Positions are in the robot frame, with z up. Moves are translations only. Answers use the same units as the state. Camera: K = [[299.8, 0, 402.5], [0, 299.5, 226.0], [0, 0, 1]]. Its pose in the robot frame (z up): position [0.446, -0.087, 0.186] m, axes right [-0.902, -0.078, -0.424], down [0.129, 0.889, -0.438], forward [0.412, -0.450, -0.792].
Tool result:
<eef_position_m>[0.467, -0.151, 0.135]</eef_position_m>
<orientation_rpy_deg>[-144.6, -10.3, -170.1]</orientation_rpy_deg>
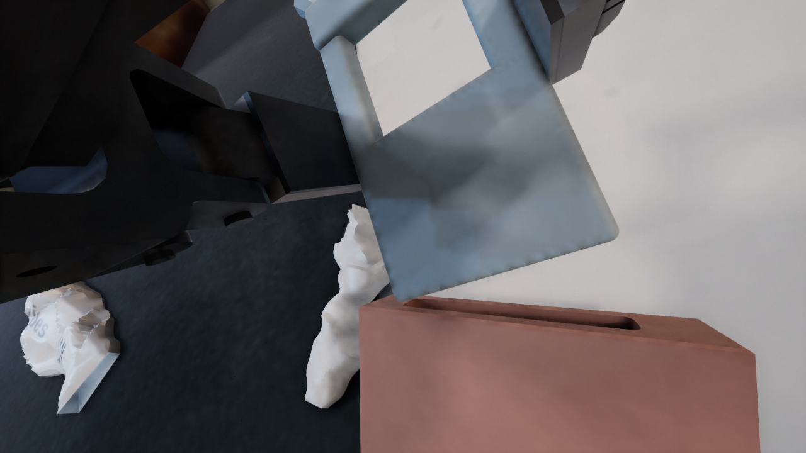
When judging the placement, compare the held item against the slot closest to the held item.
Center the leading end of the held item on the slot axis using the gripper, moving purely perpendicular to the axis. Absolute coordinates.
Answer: [0.466, -0.155, 0.127]
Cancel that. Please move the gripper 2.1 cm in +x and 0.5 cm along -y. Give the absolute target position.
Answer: [0.488, -0.156, 0.135]
